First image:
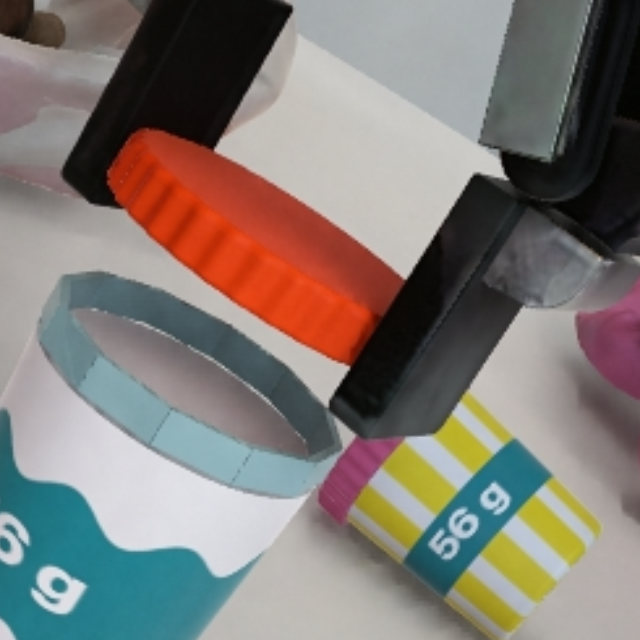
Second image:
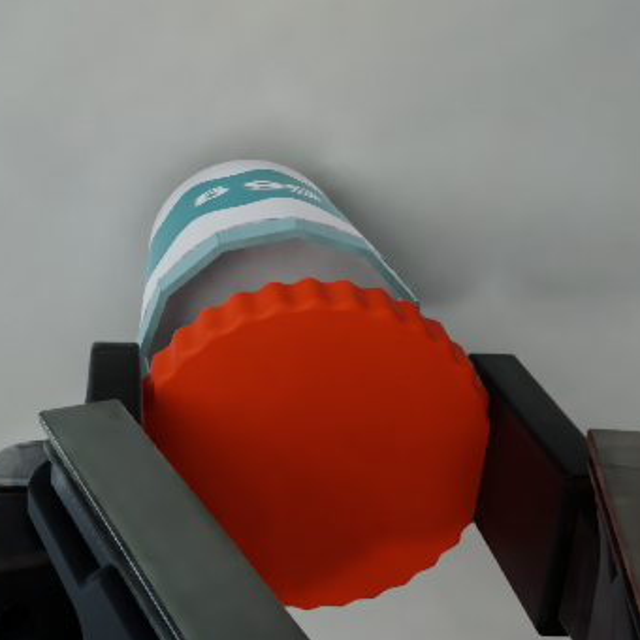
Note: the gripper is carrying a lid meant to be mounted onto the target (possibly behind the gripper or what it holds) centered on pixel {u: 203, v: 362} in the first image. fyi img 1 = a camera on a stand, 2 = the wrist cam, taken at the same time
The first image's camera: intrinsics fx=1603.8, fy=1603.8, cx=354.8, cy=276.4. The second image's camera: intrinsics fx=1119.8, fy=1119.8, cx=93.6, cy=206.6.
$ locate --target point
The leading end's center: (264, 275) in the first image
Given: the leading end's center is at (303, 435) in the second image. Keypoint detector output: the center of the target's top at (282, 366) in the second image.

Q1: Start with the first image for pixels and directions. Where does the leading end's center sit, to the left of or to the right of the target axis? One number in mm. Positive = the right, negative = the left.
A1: 0.8
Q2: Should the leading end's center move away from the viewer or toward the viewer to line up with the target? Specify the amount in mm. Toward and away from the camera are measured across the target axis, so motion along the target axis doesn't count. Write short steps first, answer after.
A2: The first image: leading end at (264, 275), target at (203, 362)
The second image: leading end at (303, 435), target at (282, 366)
Let g be the gap along the axis, d the offset away from the first image's camera, and s the offset to the right in the first image
s ≈ 0.8 mm
In the first image it looks 14.7 mm out along the axis: 0.95 g + 0.31 d = 14.7
In the second image it looks 10.4 mm out along the axis: 0.47 g + 0.87 d + 0.14 s = 10.4
Solving: g = 14.1 mm, d = 4.2 mm
=> Toward, 4.2 mm
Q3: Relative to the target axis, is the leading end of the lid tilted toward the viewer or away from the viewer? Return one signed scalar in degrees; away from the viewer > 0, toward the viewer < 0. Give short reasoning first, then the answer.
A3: If it were straight, the lid would be seen about 76° from end-on
It's seen about 79° from end-on
Its rear end leans 79 - 76 = 3° away from the viewer, so its leading end points toward the viewer
=> -3
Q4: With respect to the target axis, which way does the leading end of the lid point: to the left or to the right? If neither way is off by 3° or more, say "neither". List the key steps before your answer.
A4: Leading end at (264, 275)
10 mm back along its center line: (303, 216)
If it were straight, that would be at (301, 215)
The difference has a component of 2.3 px to the right
At about 7.22 px/mm, that's 2.3 / 7.22 = 0.3 mm
Its rear end leans asin(0.3 / 10) = 2° that way, so its leading end points to the left
=> neither
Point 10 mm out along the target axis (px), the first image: (240, 303)
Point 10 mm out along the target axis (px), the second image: (292, 397)
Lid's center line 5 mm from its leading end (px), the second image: (309, 455)
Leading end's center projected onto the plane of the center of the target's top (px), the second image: (288, 389)
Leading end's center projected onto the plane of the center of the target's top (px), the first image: (213, 357)
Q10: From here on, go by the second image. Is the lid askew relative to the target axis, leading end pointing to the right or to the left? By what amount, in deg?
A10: Right, 1°
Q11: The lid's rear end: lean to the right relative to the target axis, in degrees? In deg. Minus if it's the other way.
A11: -1
